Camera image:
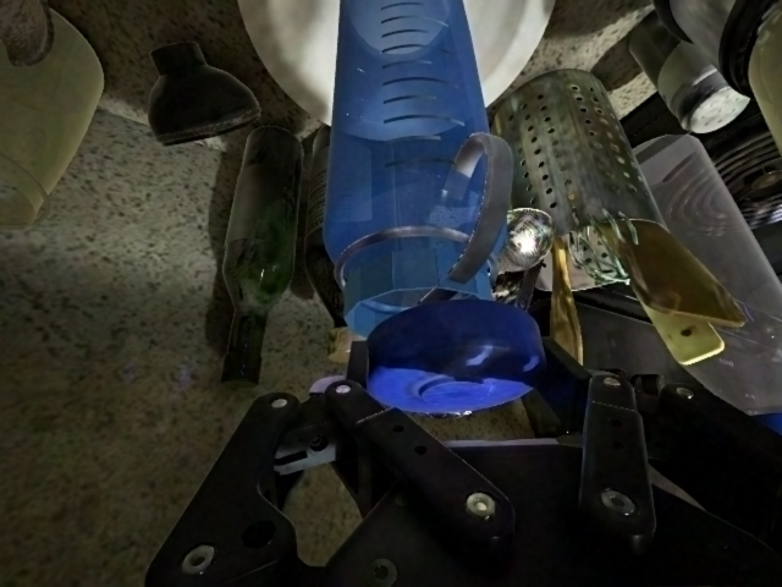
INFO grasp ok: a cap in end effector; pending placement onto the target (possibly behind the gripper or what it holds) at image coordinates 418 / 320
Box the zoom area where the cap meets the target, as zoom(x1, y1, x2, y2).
zoom(250, 130, 600, 480)
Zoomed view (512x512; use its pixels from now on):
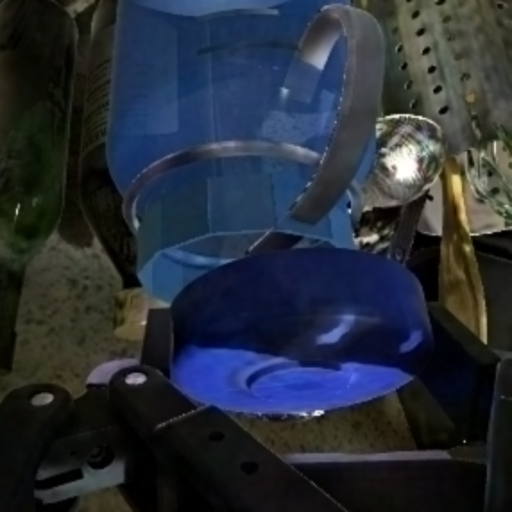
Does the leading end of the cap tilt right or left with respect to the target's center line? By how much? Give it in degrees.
1° left
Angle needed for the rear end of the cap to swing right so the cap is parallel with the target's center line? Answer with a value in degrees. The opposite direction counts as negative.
-1
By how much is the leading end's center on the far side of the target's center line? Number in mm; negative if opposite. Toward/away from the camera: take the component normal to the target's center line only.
-0.3
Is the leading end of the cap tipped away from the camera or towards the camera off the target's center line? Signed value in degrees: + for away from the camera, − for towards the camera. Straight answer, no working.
9
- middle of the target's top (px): [245, 278]
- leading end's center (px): [293, 311]
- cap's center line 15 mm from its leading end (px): [299, 358]
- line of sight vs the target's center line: 68°
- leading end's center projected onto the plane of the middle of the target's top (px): [289, 274]
